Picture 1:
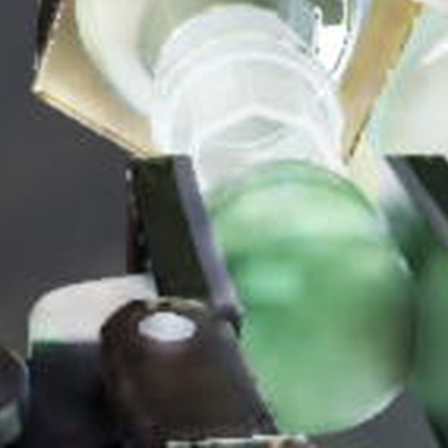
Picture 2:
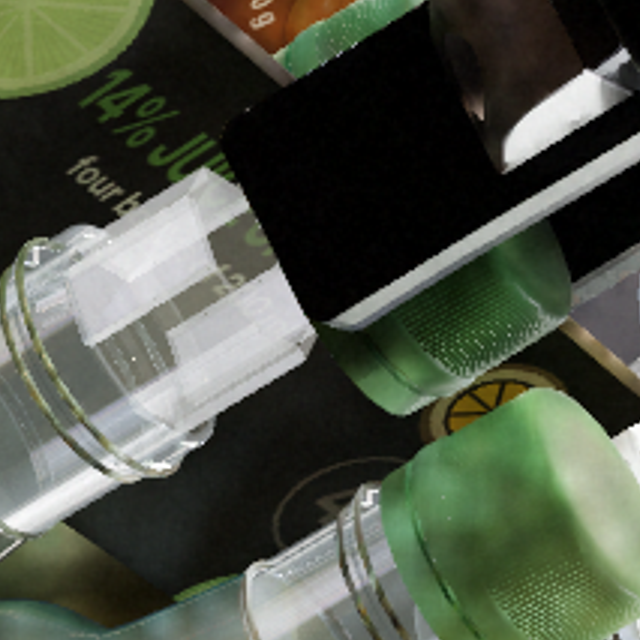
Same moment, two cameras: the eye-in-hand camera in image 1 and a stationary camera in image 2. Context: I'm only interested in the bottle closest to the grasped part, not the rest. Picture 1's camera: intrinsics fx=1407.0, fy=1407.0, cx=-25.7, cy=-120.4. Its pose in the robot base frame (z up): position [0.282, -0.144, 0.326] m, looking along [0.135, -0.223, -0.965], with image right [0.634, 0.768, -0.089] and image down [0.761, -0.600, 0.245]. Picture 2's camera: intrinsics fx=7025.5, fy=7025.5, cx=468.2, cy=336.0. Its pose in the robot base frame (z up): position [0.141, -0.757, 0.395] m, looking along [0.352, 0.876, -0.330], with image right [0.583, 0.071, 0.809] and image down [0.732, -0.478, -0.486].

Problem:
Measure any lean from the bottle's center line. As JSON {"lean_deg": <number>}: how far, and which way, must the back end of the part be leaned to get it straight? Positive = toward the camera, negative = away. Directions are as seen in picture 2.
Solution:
{"lean_deg": 3.8}

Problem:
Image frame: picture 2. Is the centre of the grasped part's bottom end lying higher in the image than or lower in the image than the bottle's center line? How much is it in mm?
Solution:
lower, 7.1 mm

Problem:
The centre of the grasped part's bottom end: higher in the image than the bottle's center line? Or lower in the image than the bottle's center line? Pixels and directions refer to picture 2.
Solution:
lower

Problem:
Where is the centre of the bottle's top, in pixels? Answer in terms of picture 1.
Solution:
(260, 181)

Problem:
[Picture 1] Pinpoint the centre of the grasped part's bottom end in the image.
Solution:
(279, 253)

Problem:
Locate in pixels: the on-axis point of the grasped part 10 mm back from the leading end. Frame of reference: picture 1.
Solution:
(296, 296)

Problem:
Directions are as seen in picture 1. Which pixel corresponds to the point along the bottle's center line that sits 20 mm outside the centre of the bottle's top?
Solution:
(279, 263)

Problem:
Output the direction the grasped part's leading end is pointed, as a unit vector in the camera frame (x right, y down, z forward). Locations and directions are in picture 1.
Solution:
[0.03, -0.23, 0.97]

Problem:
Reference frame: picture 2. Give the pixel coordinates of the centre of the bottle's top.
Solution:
(254, 263)

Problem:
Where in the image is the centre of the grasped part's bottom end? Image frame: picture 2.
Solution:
(338, 300)

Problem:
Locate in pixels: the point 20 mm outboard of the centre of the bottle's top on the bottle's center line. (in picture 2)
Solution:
(426, 157)

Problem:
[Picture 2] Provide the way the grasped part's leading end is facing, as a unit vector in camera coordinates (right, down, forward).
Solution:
[-0.83, 0.50, 0.27]

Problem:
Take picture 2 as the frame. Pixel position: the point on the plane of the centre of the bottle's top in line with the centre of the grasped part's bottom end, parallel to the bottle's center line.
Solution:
(293, 328)

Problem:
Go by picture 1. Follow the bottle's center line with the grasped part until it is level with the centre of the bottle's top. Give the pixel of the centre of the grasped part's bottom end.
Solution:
(274, 232)

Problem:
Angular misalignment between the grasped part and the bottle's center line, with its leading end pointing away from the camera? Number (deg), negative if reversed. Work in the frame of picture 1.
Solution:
0.1
